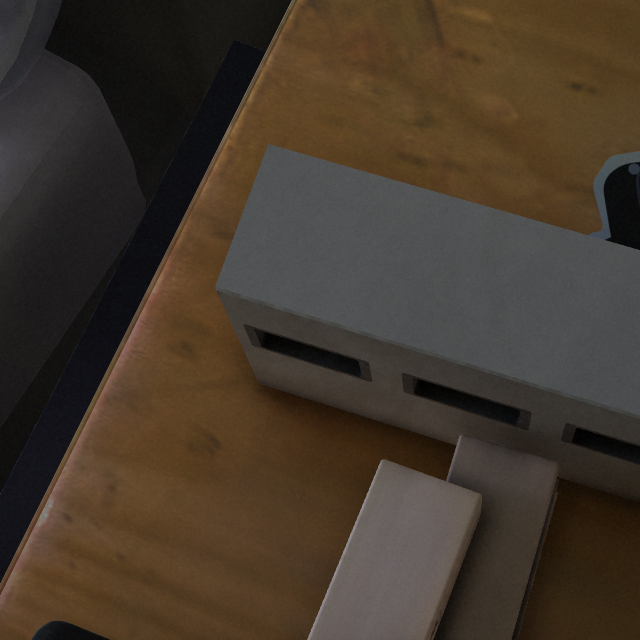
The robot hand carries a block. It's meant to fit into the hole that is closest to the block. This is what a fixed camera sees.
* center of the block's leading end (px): [432, 485]
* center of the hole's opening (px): [465, 401]
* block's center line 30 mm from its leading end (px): [385, 604]
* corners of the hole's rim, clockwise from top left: [412, 377], [520, 410], [517, 426], [413, 393]
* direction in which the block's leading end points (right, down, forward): [0.38, -0.85, 0.37]
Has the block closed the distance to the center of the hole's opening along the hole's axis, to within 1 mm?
no
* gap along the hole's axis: 2.12 cm
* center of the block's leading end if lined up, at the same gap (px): [438, 486]
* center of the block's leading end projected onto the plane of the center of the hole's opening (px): [459, 400]
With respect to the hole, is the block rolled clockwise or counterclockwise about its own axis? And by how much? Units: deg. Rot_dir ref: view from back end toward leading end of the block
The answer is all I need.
counterclockwise, 2 deg
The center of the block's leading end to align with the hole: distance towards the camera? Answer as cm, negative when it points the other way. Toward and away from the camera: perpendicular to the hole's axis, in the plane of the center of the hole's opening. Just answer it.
0.11
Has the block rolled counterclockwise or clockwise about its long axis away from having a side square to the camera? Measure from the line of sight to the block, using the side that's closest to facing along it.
counterclockwise
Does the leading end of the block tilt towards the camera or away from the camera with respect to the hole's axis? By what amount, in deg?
away, 8 deg
